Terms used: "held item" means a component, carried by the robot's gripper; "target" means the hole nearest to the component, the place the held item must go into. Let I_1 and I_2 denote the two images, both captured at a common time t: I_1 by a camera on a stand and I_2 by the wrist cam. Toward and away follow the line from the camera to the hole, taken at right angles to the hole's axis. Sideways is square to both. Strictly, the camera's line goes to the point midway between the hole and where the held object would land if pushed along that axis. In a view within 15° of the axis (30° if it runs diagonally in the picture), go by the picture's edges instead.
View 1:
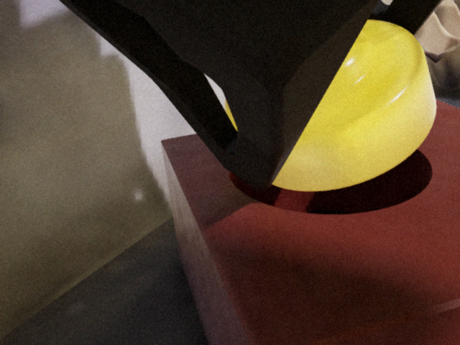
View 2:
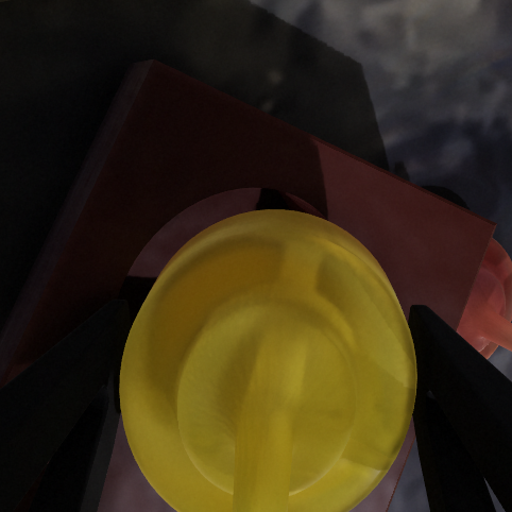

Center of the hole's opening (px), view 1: [325, 163]
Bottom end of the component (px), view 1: [332, 121]
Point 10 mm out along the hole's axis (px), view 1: [325, 130]
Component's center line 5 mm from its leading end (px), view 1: [327, 107]
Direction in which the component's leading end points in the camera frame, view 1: [0.39, 0.72, 0.58]
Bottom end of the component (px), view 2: [270, 343]
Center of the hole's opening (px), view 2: [241, 317]
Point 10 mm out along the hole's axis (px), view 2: [256, 338]
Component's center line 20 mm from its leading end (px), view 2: [267, 402]
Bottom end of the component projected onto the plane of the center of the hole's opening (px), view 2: [251, 318]
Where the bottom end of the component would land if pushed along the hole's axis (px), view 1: [332, 160]

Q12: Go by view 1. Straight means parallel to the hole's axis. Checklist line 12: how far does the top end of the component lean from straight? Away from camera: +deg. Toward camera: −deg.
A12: -16°

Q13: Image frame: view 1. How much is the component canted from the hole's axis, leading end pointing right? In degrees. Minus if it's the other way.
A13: 15

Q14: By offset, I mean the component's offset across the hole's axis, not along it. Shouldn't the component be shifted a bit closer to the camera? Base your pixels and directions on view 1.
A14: Yes

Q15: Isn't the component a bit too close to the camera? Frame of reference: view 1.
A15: No
